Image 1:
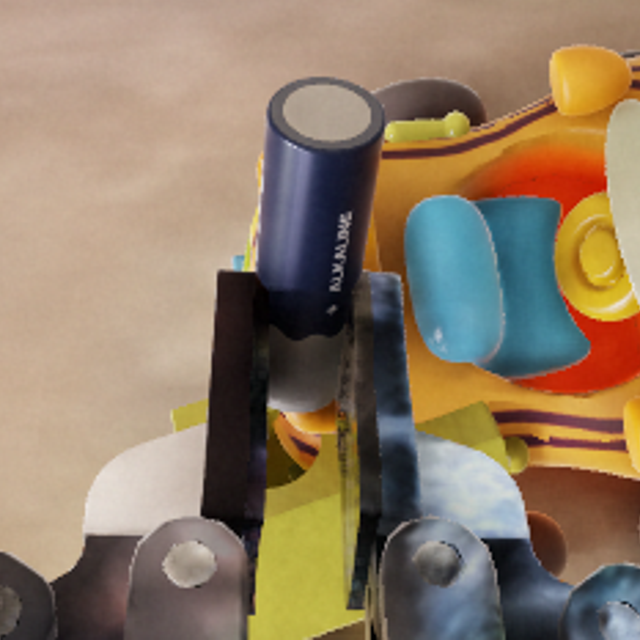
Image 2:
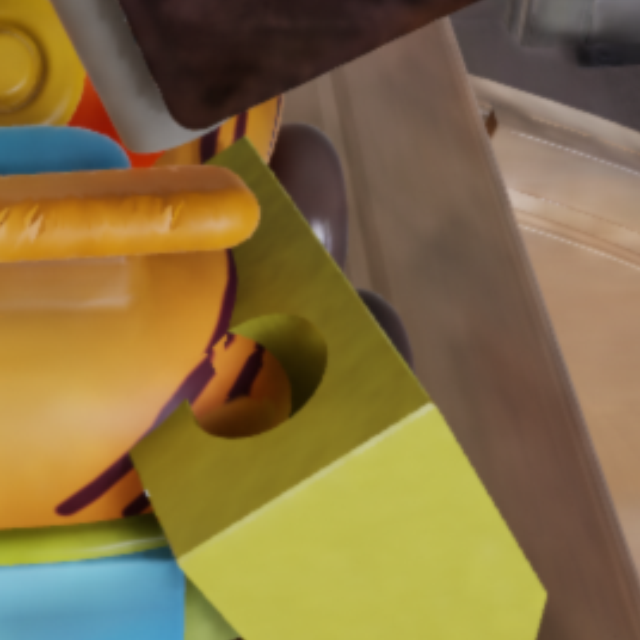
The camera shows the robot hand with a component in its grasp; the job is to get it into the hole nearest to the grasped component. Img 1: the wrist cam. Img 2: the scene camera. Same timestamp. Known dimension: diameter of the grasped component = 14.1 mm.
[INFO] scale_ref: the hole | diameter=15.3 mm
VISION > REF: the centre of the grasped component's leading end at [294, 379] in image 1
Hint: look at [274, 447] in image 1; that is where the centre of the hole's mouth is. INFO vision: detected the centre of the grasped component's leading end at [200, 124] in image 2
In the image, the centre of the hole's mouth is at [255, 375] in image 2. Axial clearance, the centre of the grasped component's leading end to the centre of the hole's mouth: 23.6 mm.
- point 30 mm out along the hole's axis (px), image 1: [225, 324]
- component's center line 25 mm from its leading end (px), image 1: [309, 261]
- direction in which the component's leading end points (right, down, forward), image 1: [-0.11, 0.75, 0.65]
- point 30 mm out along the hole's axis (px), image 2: [110, 170]
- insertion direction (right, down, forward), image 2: [0.50, 0.55, 0.67]
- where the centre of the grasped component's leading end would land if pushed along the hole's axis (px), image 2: [302, 286]
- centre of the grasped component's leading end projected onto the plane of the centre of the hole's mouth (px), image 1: [329, 475]
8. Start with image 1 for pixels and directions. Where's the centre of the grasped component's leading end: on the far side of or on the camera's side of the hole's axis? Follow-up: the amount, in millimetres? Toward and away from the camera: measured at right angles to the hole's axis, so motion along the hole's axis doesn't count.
9.1 mm to the camera's side
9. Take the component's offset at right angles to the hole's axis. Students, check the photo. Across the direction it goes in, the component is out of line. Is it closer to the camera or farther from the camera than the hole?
Closer
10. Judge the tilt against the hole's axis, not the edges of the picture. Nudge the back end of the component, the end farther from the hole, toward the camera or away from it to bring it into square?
Away from it
